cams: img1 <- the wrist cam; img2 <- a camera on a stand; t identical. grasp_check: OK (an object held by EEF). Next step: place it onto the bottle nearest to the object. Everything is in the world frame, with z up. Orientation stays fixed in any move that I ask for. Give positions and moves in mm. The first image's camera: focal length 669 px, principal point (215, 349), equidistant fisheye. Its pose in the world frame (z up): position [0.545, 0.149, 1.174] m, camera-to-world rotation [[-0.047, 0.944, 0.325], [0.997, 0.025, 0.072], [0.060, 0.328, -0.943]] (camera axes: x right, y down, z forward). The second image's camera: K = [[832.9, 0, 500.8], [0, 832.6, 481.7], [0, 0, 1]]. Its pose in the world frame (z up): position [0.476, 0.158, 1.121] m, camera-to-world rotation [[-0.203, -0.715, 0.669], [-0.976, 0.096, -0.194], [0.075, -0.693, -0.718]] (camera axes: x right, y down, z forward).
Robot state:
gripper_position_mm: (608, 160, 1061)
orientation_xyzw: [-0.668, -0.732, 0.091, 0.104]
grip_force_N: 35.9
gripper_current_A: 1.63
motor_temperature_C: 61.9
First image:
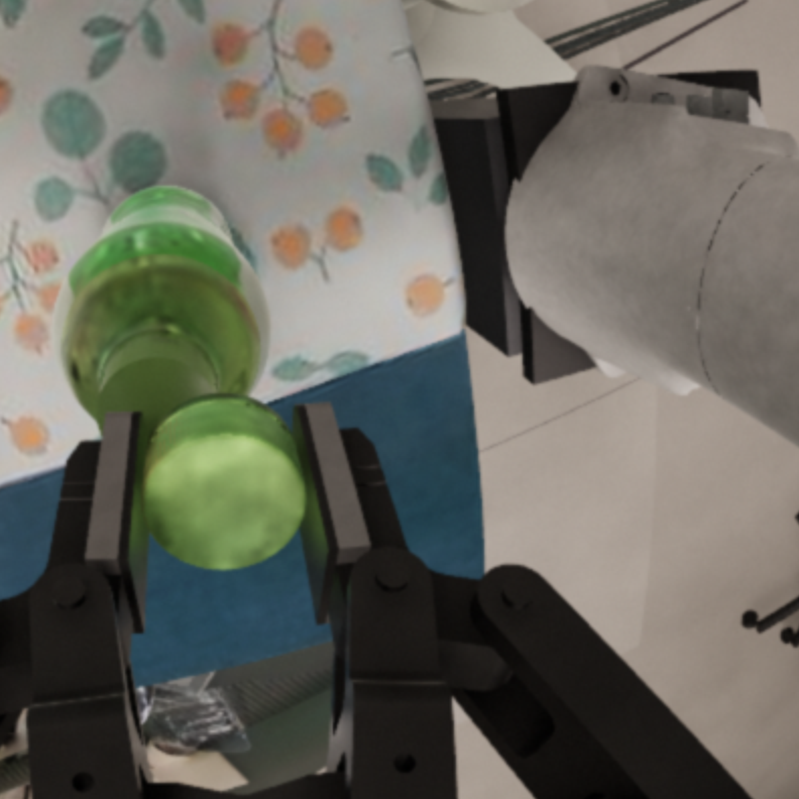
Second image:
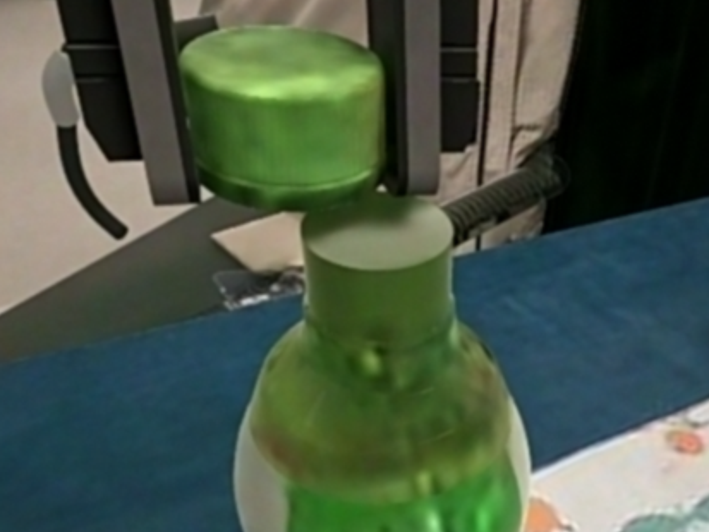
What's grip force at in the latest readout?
35.9 N
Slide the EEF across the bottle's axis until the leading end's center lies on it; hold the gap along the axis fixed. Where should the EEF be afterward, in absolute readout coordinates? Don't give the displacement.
(602, 147, 1061)
